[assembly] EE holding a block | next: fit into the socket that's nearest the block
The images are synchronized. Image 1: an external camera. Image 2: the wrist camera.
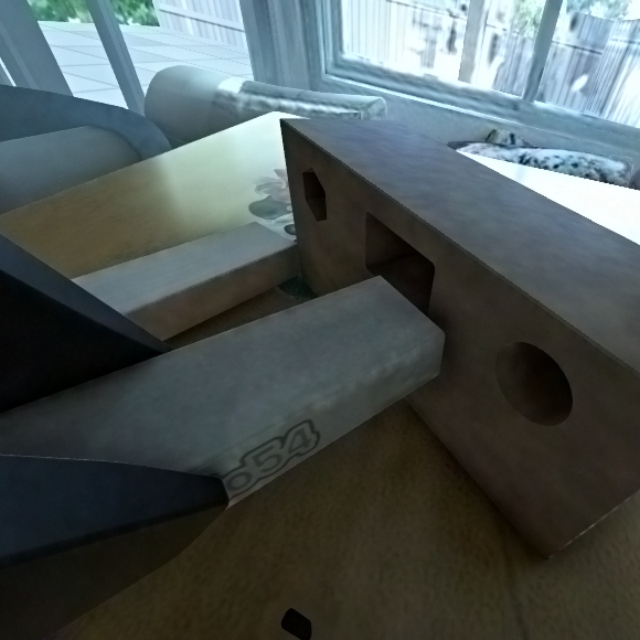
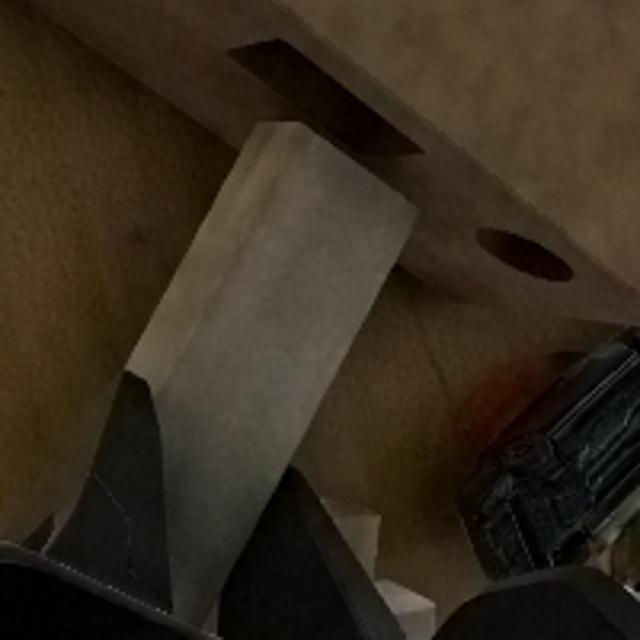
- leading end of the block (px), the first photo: (408, 324)
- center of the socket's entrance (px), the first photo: (395, 266)
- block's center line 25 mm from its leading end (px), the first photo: (305, 374)
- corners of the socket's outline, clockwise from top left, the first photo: (365, 209), (435, 265), (425, 324), (365, 267)
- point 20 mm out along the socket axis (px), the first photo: (314, 290)
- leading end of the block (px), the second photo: (339, 166)
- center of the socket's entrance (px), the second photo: (325, 102)
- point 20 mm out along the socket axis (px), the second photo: (259, 229)
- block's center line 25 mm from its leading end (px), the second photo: (260, 315)
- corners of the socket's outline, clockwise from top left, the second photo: (222, 51), (281, 37), (429, 153), (362, 157)
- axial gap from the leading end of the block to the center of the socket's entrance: 3 mm
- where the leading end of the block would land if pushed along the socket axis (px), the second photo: (349, 148)
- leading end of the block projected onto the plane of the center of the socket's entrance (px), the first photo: (419, 319)

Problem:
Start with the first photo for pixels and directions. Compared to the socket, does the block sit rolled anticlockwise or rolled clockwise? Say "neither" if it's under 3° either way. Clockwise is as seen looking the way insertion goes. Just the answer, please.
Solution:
neither

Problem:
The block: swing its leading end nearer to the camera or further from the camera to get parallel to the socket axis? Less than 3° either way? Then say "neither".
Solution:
neither

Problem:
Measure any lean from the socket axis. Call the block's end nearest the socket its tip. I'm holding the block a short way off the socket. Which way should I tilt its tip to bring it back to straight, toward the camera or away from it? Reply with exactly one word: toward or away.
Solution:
away

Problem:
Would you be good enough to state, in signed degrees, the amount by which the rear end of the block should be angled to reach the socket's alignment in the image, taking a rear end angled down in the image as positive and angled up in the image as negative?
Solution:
-3°

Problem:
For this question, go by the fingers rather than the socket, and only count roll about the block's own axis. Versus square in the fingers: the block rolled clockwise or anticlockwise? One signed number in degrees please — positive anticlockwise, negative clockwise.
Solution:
0

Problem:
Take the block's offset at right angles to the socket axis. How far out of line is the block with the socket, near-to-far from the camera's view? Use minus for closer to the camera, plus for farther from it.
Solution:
-2 mm

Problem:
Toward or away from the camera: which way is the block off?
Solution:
Toward the camera

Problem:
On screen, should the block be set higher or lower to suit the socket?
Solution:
higher
